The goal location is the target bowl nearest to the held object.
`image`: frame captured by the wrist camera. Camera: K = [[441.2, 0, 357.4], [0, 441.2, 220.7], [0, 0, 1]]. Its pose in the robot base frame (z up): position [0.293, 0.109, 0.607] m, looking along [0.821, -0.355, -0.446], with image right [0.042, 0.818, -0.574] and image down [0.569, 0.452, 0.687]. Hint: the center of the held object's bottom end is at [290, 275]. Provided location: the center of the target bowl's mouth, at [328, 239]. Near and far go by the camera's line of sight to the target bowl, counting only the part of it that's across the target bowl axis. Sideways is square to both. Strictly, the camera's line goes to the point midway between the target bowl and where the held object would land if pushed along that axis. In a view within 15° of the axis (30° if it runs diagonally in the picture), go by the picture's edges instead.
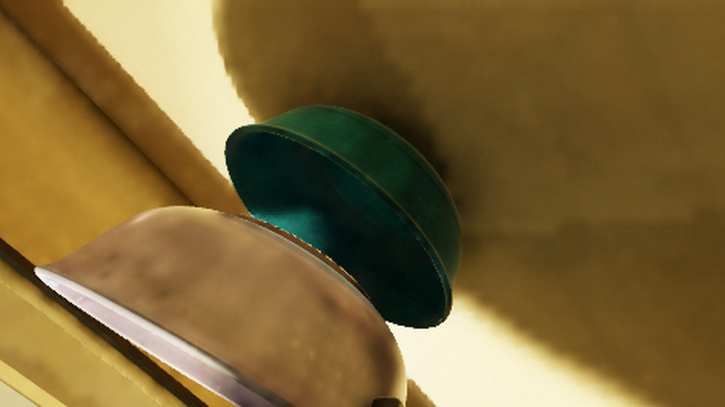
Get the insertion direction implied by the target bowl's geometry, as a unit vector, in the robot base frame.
[0.00, 0.00, -1.00]

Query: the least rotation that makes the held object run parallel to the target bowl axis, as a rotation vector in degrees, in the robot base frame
[8, -1, 0]

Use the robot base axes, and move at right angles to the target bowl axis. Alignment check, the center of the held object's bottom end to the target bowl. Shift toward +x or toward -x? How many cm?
2.5 cm +x

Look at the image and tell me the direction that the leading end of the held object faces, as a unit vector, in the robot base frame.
[-0.02, -0.14, -0.99]

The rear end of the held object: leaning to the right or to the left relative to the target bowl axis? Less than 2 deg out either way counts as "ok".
right

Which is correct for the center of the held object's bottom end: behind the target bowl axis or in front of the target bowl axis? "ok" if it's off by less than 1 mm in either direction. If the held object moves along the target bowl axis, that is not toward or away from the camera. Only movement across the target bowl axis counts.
in front

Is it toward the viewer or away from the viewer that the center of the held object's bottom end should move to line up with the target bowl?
away

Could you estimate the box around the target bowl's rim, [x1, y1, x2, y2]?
[229, 133, 444, 324]

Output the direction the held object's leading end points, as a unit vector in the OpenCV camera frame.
[0.45, -0.76, 0.47]

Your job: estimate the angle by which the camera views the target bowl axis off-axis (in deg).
67.8

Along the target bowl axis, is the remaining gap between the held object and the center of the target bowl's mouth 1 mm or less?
no

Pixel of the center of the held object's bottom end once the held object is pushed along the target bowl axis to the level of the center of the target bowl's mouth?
[342, 215]
